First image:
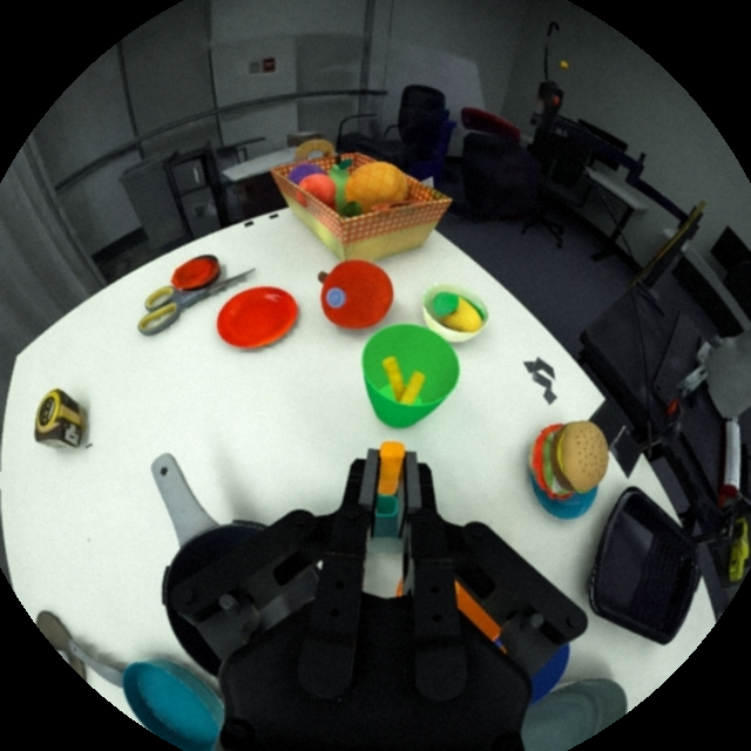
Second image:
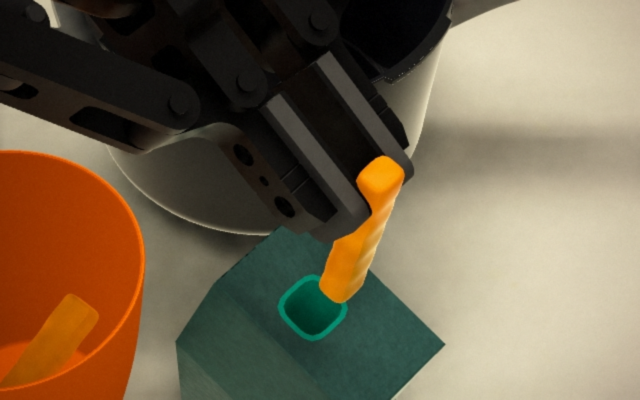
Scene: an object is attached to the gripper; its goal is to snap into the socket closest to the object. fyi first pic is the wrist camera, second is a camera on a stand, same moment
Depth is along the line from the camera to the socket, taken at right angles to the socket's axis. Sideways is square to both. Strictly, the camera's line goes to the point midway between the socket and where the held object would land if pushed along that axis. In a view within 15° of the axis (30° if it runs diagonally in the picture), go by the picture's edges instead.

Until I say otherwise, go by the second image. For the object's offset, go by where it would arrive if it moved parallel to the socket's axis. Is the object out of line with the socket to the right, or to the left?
right

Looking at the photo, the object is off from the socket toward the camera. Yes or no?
Yes

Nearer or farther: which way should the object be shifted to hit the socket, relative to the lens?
Farther

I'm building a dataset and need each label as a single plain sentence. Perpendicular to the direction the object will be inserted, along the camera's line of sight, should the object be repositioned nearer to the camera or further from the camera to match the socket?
It should be repositioned further from the camera.

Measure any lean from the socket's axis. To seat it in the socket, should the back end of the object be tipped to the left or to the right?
right

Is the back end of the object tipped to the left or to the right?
left
